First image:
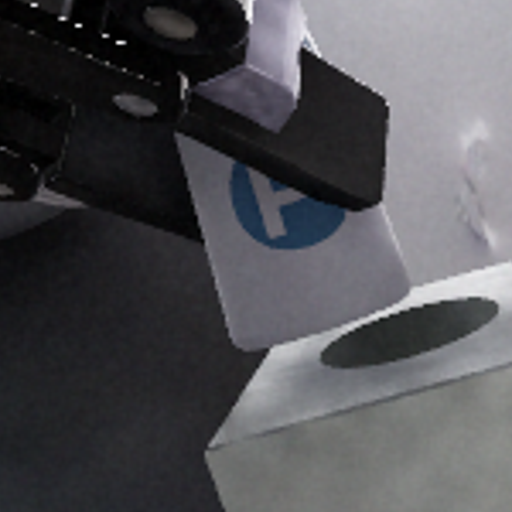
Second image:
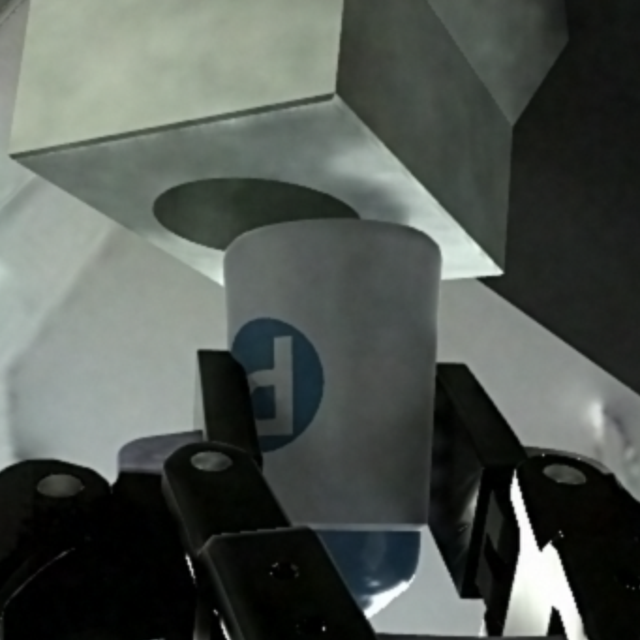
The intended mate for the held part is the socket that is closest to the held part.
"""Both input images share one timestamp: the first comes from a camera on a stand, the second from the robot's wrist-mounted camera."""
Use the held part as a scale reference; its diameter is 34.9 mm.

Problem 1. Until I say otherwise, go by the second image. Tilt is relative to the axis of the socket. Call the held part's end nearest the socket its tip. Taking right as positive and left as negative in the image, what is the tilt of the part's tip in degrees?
-5°

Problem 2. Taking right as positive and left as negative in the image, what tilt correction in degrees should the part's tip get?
5°

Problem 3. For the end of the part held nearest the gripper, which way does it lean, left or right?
right

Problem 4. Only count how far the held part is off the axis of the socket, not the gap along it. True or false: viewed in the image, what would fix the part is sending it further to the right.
False

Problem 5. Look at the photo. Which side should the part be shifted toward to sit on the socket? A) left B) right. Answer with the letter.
A

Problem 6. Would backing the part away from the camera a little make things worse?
No

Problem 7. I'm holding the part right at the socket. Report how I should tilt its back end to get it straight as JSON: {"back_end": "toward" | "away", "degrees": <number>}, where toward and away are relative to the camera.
{"back_end": "toward", "degrees": 5}

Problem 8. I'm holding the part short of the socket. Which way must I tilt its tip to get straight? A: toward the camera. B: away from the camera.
B
